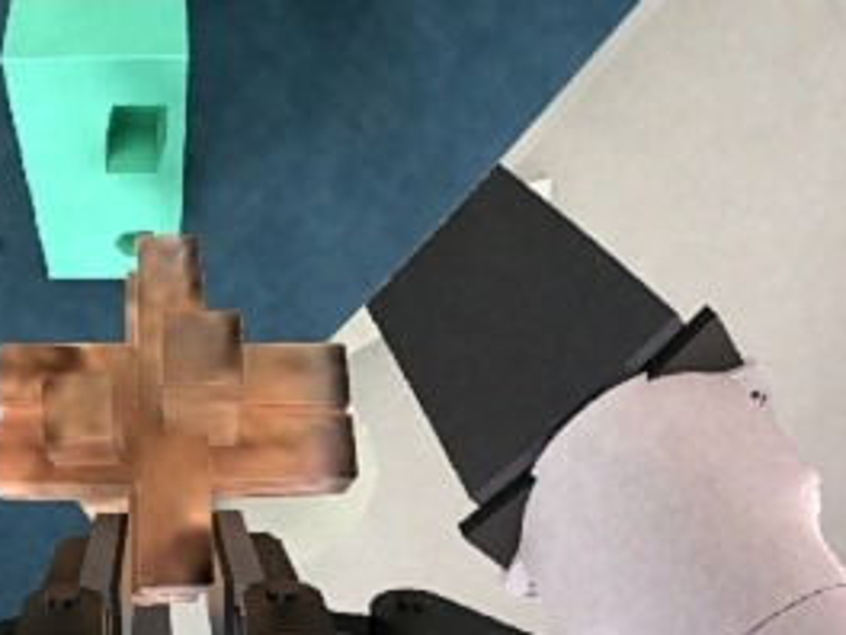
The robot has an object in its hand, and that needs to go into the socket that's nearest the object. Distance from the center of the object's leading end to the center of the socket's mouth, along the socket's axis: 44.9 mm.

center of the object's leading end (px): (161, 267)
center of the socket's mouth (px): (135, 140)
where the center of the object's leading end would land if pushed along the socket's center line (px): (160, 116)
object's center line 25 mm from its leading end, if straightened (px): (163, 369)

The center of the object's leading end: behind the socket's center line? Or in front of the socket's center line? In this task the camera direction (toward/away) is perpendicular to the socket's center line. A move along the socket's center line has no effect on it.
in front

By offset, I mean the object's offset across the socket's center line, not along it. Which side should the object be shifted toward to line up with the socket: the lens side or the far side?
the far side

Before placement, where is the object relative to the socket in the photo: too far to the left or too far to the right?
It's too far to the right.

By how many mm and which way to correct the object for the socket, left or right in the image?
6.6 mm left
